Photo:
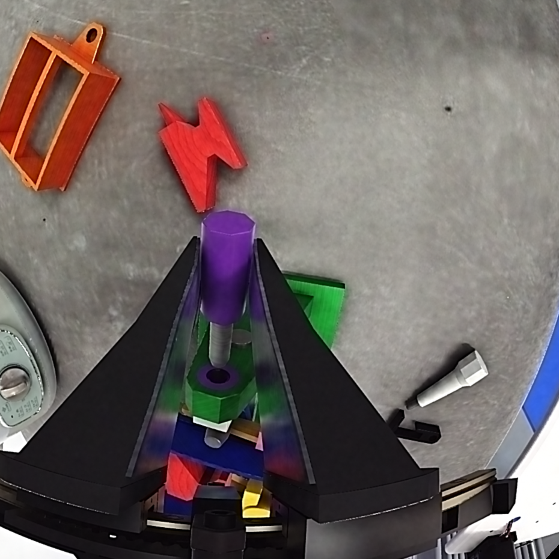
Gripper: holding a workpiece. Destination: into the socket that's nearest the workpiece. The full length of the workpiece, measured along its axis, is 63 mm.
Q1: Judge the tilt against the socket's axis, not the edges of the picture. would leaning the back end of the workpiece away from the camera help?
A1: yes
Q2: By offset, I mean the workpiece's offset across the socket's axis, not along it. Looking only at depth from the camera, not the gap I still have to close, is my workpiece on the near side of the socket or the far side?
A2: It's on the near side.
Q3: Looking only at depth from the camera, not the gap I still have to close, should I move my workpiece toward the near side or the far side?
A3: Toward the far side.
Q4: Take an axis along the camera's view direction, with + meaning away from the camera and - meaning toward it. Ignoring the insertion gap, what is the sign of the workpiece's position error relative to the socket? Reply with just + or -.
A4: -
